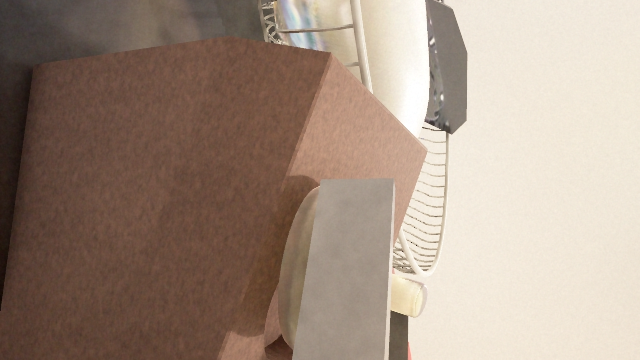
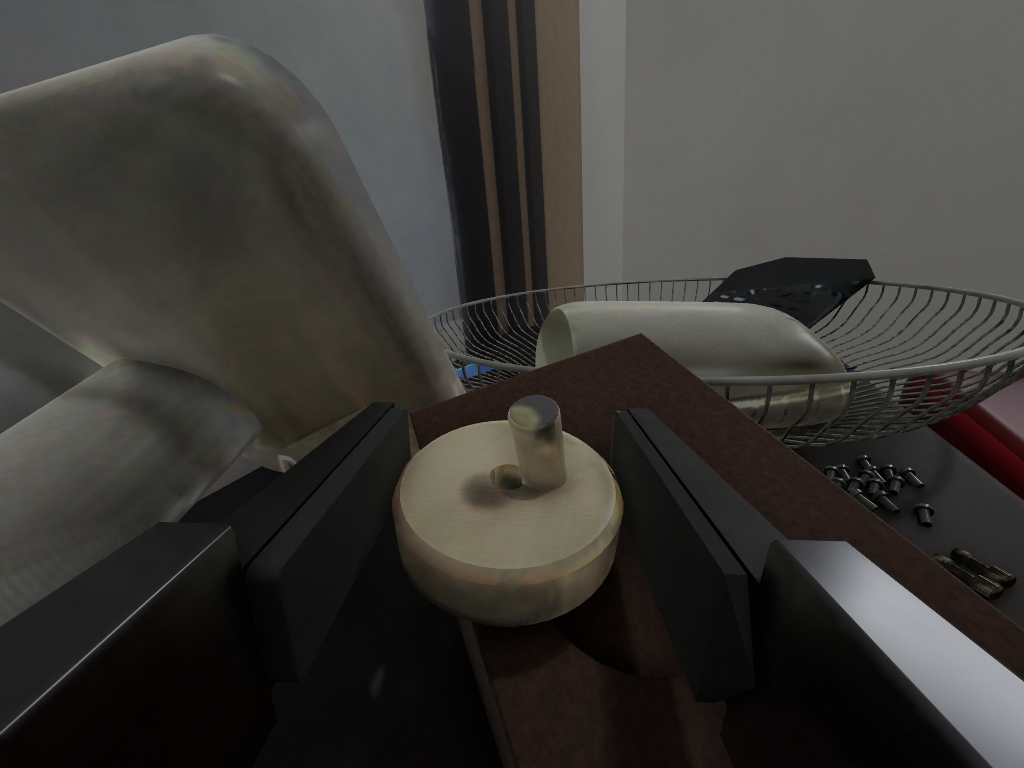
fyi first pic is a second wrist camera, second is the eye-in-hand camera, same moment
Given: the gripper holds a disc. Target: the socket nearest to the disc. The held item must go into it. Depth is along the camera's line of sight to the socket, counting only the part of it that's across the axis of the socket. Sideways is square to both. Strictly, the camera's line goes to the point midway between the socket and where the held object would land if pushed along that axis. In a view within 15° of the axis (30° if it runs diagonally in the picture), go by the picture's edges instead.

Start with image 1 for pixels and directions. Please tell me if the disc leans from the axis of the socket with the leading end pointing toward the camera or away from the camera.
toward

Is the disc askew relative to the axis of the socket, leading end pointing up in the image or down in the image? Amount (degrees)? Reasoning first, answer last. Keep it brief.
Leading end at (310, 265)
20 mm back along its center line: (390, 279)
If it were straight, that would be at (381, 295)
The difference has a component of 18.7 px up in the image
At about 4.37 px/mm, that's 18.7 / 4.37 = 4.3 mm
Its rear end leans asin(4.3 / 20) = 12° that way, so its leading end points down in the image
Answer: down, 12 degrees

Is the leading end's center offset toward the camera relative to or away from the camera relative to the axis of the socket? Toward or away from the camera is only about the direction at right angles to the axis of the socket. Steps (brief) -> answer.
Image 1: leading end at (310, 265), socket at (311, 300)
Image 2: leading end at (507, 525), socket at (630, 548)
Let g be the gap along the axis, d the offset away from image 1's camera, and s the offset downward in image 1
s ≈ -8.2 mm
In image 1 it looks -3.9 mm out along the axis: 0.89 g + 0.45 d + 0.01 s = -3.9
In image 2 it looks -22.7 mm across the axis (right is positive): 0.77 d + 0.63 s = -22.7
Solving: g = 7.2 mm, d = -22.8 mm
Answer: toward
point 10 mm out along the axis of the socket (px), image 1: (341, 314)
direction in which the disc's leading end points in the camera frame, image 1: [-0.94, -0.12, 0.32]
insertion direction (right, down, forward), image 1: [-0.82, -0.26, 0.51]
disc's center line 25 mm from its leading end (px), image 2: (508, 416)
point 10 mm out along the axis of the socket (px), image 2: (636, 522)
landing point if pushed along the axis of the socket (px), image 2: (511, 543)
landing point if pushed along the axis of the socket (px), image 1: (287, 255)
